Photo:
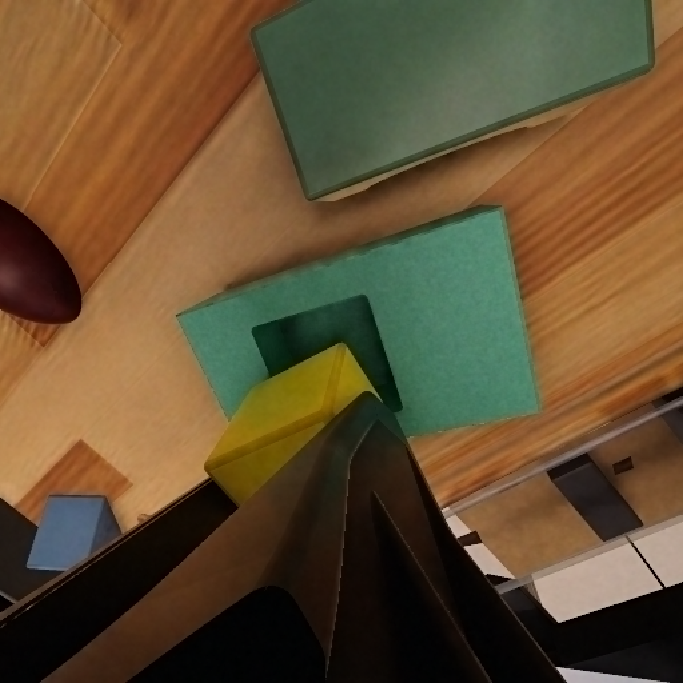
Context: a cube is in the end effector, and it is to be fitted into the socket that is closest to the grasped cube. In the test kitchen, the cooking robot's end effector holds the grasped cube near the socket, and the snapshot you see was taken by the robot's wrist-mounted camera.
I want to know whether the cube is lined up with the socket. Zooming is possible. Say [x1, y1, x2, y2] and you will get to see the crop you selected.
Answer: [170, 220, 460, 510]
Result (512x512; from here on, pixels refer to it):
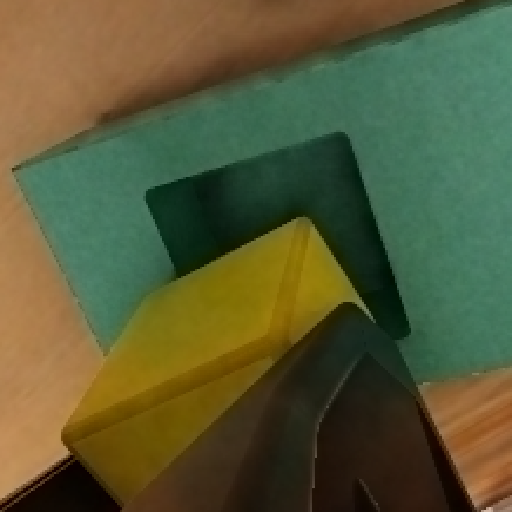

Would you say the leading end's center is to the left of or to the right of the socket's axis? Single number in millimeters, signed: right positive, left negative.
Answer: 3.5

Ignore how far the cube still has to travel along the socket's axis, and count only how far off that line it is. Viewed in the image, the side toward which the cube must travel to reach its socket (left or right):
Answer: Left

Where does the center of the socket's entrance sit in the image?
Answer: (278, 264)

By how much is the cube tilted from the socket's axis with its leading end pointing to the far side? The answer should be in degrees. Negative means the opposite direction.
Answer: -2

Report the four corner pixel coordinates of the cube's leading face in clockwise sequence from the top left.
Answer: (141, 294), (307, 209), (411, 372), (251, 437)

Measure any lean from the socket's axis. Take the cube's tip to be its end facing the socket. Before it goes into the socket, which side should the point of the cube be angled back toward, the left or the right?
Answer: It should be angled back toward the right.

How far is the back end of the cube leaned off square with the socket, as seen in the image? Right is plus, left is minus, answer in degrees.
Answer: 4°

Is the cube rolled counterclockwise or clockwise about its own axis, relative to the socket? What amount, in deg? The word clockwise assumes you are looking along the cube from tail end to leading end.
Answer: counterclockwise, 12°

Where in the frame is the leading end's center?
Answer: (277, 333)

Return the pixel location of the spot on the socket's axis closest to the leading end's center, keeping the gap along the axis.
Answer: (275, 270)

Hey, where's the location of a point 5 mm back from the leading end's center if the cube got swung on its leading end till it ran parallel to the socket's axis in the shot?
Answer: (270, 352)

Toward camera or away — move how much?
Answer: 9.7 mm toward the camera.

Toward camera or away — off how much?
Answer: 9.7 mm away from the camera.

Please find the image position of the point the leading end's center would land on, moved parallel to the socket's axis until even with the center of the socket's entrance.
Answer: (279, 326)

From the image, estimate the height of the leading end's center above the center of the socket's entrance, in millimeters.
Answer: 2.0 mm

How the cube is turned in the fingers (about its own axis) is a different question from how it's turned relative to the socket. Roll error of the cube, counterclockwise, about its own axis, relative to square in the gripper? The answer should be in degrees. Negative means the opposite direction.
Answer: -3

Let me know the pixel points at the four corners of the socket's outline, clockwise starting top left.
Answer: (140, 191), (346, 128), (413, 336), (222, 376)

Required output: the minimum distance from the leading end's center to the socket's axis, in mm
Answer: 10.3 mm
